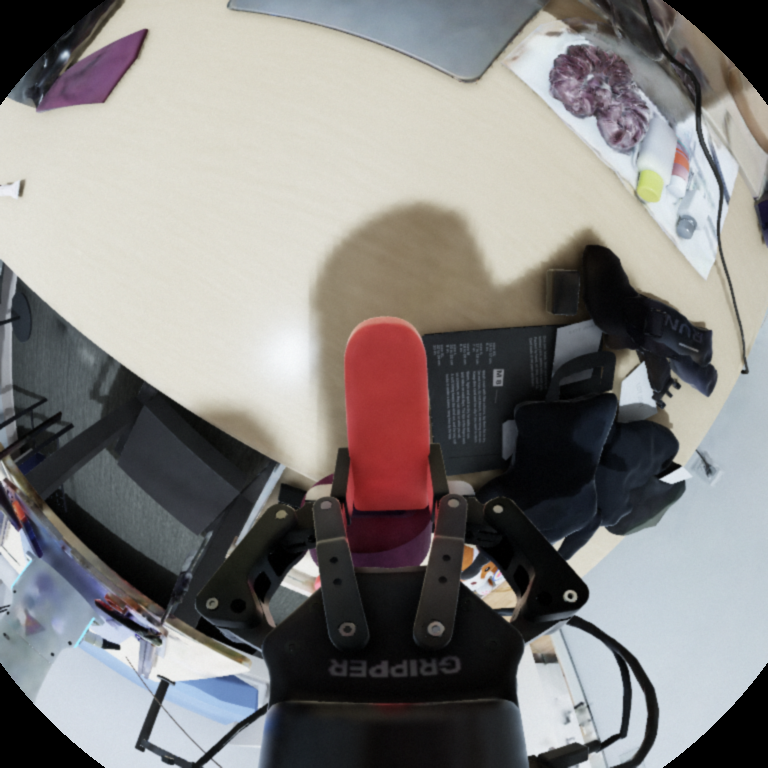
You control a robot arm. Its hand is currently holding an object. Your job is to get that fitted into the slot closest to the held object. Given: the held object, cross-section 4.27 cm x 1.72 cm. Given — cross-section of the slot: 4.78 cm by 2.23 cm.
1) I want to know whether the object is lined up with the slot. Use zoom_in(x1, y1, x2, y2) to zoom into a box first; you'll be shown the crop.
zoom_in(250, 220, 560, 530)
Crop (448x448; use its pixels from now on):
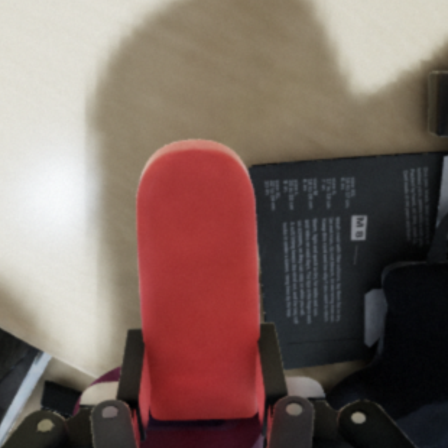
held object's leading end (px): [203, 404]
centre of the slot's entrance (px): [168, 408]
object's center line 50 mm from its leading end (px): [200, 306]
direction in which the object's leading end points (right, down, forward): [0.03, 0.88, 0.47]
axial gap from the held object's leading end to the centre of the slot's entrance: 1.7 mm
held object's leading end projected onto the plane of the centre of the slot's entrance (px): [203, 407]
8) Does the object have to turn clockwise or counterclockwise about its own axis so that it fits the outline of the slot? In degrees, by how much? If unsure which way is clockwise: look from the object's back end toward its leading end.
0°
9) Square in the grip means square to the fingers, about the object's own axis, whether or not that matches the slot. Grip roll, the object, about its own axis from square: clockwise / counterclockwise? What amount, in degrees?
0°
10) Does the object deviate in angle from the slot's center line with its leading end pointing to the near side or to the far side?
far side
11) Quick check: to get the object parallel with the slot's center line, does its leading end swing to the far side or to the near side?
near side
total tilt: 8°
